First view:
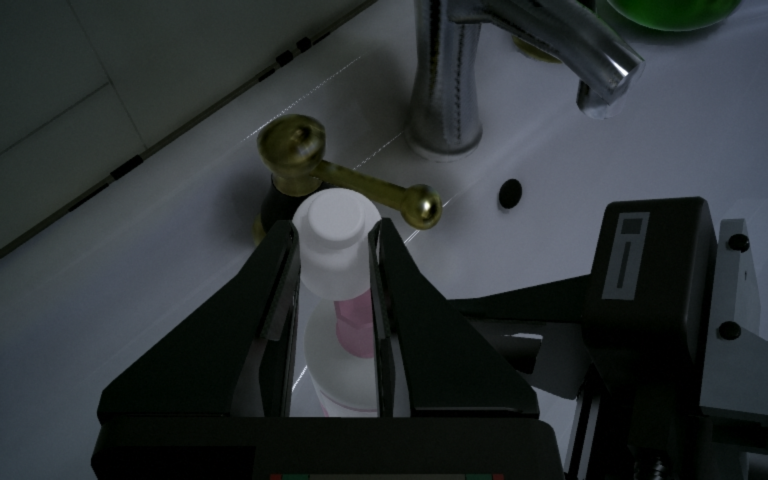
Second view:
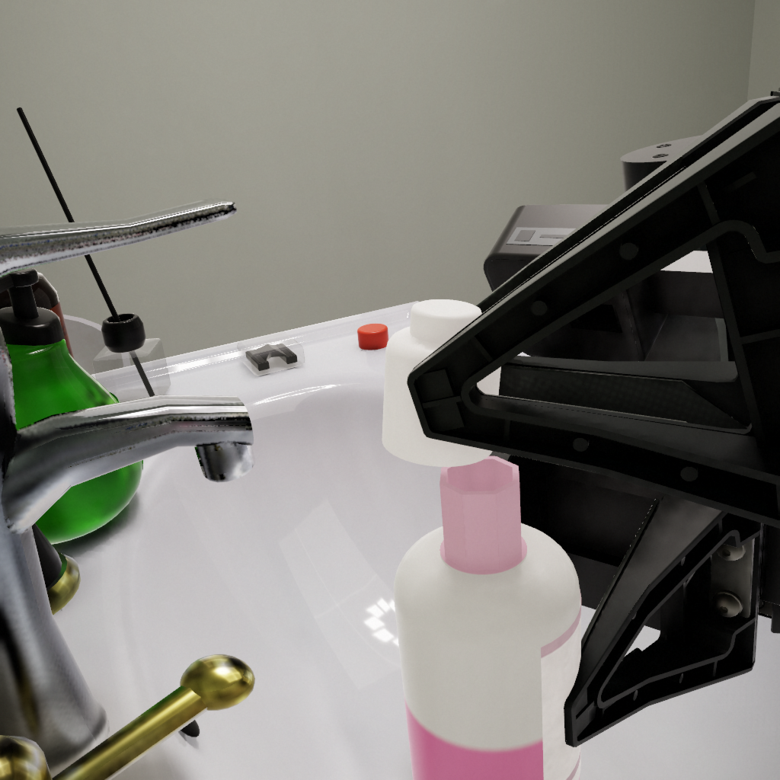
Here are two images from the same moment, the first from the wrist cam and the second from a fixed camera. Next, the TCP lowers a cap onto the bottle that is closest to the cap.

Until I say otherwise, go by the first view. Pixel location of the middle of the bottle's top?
x=363, y=300
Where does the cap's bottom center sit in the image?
x=339, y=261
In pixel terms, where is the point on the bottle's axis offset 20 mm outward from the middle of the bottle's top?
x=358, y=267
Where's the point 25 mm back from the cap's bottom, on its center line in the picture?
x=336, y=221
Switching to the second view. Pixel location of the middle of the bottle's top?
x=479, y=474
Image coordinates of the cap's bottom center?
x=437, y=442
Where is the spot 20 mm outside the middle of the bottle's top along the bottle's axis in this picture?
x=475, y=391
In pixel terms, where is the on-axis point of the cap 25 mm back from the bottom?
x=445, y=328
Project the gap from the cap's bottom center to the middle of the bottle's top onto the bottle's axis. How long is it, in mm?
10.7 mm
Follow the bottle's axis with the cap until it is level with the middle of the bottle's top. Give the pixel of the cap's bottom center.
x=440, y=486
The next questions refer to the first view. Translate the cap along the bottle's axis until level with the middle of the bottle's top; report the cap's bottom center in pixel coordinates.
x=342, y=278
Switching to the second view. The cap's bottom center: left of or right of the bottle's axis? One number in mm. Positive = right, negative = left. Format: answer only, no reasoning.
-8.7
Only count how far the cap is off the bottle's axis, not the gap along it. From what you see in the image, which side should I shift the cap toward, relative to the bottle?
The right
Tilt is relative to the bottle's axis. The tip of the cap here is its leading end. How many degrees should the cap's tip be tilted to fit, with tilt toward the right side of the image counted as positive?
7°
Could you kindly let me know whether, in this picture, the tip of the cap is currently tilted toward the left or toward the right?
The tip is tilted toward the left.
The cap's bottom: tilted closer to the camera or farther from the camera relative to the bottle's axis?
closer
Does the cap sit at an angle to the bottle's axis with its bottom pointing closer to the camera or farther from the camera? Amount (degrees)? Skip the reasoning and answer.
closer, 3°
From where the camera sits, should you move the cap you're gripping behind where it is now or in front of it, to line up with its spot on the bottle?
Behind
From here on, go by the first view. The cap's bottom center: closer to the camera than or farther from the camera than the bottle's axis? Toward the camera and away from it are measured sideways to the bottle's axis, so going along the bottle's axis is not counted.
farther
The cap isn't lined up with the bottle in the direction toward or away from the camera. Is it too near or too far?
Too far
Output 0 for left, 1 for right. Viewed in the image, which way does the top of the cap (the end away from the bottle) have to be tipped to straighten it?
0
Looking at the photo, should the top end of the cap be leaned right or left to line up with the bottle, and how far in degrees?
Left, 3°
